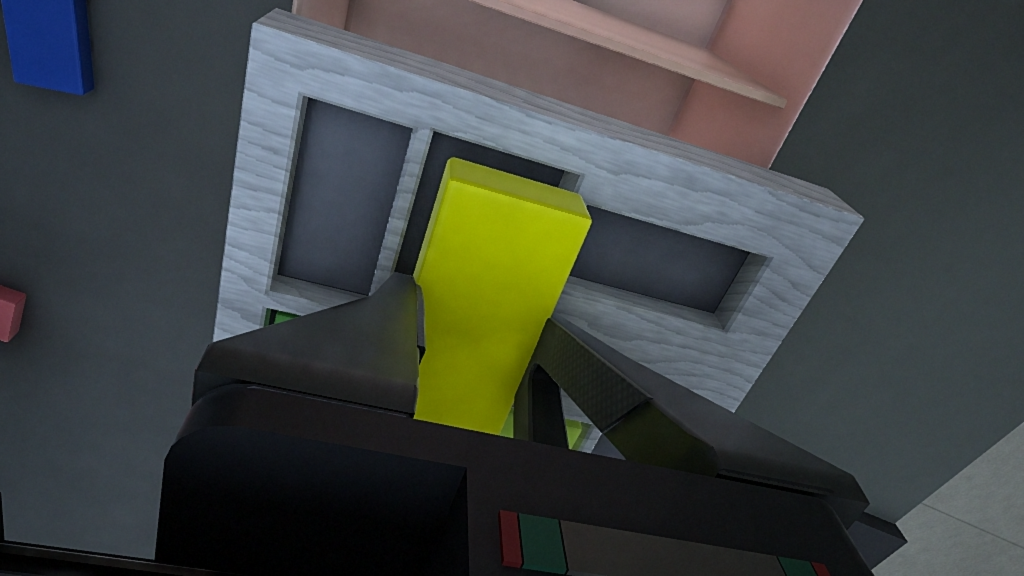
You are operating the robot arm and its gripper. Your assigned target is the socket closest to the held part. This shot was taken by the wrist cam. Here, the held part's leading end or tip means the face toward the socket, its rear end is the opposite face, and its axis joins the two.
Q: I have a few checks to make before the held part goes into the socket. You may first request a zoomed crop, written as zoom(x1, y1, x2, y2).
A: zoom(290, 0, 740, 450)
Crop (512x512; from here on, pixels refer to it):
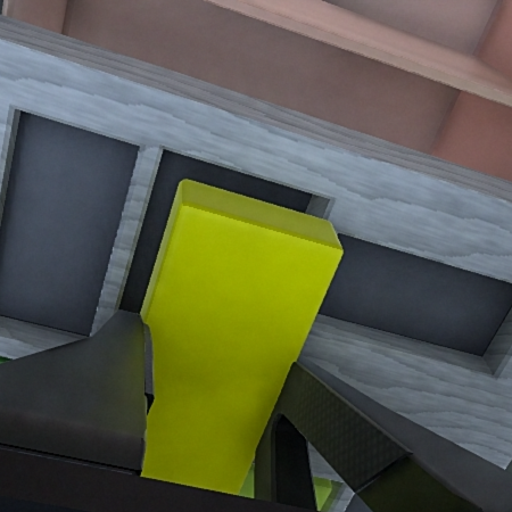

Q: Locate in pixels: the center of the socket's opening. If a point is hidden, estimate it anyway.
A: [200, 317]

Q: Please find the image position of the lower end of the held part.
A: [210, 333]

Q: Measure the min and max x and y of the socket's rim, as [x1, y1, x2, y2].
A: [85, 146, 334, 449]

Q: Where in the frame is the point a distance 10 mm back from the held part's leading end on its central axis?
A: [212, 361]

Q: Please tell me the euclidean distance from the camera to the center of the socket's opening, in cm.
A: 14.4 cm

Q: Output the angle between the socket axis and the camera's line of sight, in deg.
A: 31°

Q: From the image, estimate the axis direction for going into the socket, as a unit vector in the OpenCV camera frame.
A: [-0.07, -0.53, 0.85]

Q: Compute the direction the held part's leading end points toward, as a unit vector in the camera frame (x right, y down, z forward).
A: [-0.08, -0.51, 0.86]

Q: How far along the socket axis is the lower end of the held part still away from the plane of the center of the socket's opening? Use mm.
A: 2.7 mm

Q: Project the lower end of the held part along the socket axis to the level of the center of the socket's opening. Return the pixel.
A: [210, 326]

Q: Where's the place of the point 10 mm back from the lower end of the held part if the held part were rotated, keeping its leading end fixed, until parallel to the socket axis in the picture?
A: [211, 362]

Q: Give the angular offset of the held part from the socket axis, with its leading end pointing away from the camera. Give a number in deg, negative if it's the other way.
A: +1

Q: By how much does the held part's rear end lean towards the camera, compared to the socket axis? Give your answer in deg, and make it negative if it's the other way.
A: +1

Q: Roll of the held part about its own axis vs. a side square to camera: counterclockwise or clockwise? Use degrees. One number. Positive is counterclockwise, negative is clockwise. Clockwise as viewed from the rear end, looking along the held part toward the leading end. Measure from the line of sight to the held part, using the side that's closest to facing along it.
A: -20

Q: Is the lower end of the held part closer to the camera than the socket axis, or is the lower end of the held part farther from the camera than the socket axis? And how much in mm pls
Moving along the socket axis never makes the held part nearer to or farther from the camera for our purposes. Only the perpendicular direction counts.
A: farther, 2.1 mm

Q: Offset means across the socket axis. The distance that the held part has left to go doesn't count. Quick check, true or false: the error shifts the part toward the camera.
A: False
